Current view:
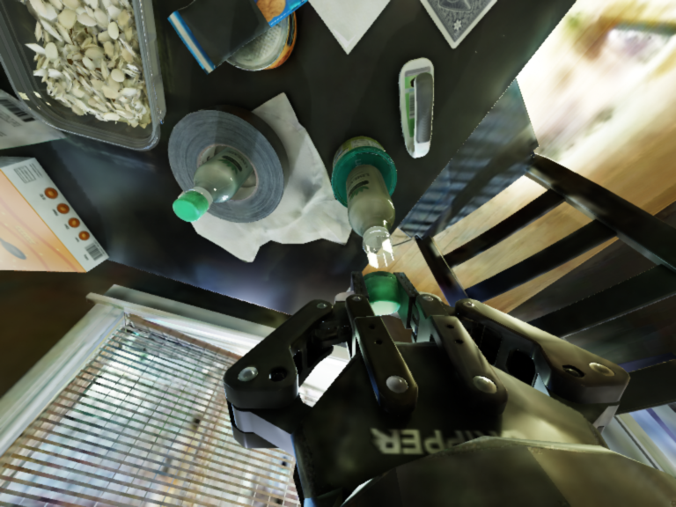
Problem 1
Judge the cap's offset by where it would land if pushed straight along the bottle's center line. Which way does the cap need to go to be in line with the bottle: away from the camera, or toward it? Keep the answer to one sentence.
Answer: It needs to go away from the camera.
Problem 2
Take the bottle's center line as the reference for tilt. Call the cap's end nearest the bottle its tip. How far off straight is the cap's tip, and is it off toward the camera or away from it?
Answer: 15°, toward the camera
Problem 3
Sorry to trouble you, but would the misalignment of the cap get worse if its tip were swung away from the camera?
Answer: No
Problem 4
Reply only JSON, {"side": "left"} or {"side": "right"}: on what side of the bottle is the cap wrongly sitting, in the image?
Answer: {"side": "left"}
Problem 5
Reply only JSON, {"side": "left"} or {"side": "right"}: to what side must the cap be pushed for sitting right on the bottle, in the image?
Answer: {"side": "right"}
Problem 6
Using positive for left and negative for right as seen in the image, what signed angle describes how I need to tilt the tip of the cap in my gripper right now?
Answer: 3°
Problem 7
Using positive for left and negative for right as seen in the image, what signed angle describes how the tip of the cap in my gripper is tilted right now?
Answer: -3°
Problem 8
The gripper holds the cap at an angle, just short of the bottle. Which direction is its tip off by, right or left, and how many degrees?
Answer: Right, 3 degrees
